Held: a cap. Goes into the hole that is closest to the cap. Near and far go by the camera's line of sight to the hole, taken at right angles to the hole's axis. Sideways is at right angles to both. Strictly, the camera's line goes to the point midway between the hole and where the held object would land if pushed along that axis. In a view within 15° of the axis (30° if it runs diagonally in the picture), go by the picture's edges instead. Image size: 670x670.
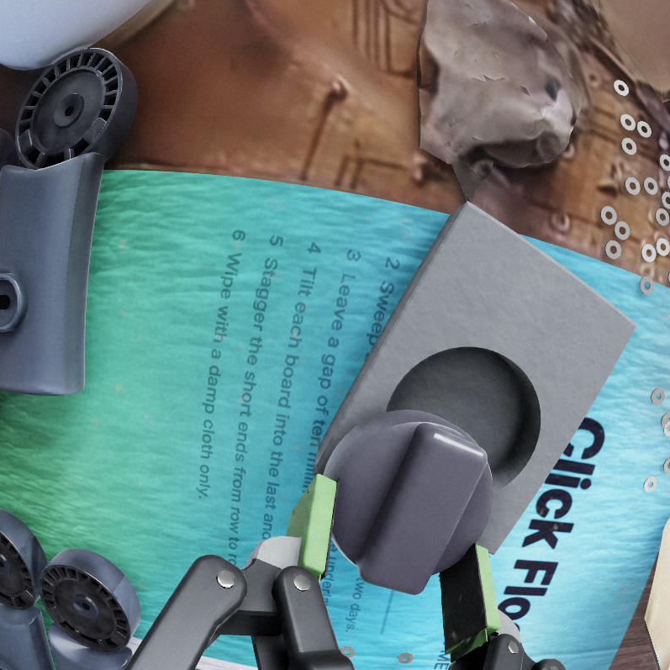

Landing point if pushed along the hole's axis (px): [401, 482]
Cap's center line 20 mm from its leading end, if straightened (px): [409, 515]
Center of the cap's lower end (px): [403, 490]

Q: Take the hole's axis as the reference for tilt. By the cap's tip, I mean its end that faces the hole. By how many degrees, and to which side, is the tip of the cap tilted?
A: 10° to the left

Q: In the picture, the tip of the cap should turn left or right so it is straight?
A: right

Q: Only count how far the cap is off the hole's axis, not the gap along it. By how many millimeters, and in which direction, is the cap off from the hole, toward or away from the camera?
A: 9 mm away from the camera

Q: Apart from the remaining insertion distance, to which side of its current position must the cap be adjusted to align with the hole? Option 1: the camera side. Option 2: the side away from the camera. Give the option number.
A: 1
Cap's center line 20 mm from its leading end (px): [417, 510]
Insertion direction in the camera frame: [-0.12, -0.26, 0.96]
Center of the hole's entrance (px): [465, 428]

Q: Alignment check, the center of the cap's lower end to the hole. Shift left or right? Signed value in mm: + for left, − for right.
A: -32

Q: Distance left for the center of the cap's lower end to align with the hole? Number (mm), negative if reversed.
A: -32
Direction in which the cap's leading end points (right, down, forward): [-0.26, -0.16, 0.95]

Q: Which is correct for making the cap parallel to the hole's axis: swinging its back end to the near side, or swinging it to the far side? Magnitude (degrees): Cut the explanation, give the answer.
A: 1 degree to the far side
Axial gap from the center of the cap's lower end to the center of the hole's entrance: 7 mm
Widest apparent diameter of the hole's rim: 162 px
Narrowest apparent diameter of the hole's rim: 150 px
